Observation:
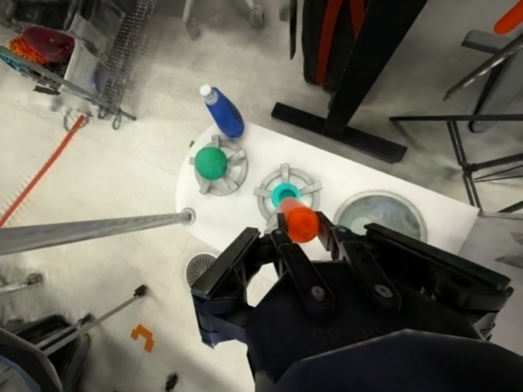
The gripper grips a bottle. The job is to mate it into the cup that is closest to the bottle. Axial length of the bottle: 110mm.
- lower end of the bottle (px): (290, 208)
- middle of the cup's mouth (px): (285, 197)
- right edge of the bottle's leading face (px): (302, 208)
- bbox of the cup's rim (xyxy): [272, 183, 299, 210]
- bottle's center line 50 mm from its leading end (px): (294, 219)
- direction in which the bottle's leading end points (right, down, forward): [0.07, -0.17, 0.98]
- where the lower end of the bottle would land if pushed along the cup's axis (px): (290, 207)
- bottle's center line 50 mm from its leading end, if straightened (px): (288, 210)
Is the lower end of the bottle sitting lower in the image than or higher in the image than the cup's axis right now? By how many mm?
lower, 17.7 mm
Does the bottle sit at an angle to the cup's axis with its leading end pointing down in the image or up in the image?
up
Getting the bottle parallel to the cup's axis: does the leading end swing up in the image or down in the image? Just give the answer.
down
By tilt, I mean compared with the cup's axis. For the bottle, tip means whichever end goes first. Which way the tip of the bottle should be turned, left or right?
It should be turned to the right.
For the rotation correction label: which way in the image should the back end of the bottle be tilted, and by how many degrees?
Left, 7°
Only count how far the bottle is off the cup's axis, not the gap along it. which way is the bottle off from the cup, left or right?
right
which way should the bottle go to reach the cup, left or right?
left
